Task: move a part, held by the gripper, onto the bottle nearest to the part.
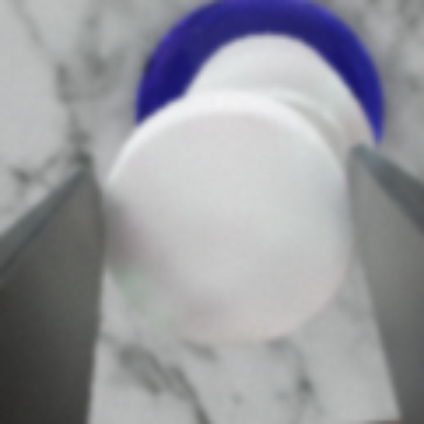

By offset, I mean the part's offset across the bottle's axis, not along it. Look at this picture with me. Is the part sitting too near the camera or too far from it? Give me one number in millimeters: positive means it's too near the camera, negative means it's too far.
+1.3 mm
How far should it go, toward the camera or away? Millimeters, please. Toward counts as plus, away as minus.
-1.3 mm
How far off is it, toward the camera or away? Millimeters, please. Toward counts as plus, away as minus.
+1.3 mm
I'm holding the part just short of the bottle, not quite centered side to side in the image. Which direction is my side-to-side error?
Leftward.
